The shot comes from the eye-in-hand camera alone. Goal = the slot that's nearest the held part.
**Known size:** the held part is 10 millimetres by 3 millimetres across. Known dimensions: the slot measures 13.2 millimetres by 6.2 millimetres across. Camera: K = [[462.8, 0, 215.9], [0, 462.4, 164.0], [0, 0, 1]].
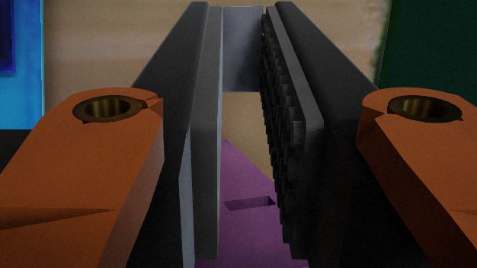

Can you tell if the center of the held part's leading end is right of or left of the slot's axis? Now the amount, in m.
0.0023 m left
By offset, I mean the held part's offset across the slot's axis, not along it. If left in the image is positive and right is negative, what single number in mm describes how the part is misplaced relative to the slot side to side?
+2.3 mm
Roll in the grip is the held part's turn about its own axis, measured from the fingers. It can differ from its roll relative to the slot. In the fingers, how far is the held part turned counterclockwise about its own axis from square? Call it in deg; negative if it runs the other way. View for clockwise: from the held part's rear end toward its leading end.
-9
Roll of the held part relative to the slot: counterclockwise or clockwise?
Clockwise
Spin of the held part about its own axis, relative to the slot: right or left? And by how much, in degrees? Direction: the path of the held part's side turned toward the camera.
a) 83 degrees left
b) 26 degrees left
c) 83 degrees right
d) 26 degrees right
b
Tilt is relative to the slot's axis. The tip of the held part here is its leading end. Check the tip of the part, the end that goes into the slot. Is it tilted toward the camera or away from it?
Toward the camera
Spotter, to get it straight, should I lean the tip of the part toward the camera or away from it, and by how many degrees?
Away from the camera, 10°
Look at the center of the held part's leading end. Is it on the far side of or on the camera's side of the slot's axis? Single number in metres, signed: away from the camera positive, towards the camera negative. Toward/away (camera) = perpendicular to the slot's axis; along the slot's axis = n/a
-0.0015
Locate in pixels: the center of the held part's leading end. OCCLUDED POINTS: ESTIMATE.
(240, 92)
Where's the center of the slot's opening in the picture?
(249, 203)
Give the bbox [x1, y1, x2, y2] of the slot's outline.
[222, 195, 277, 211]
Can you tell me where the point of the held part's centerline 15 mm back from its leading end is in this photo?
(241, 28)
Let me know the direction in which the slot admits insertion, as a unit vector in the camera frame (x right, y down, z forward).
[0.02, 0.94, 0.34]
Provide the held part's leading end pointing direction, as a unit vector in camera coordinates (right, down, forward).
[0.00, 0.99, 0.16]
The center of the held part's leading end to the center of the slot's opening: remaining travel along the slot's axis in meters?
0.0303 m
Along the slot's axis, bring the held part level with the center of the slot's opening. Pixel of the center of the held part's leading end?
(241, 205)
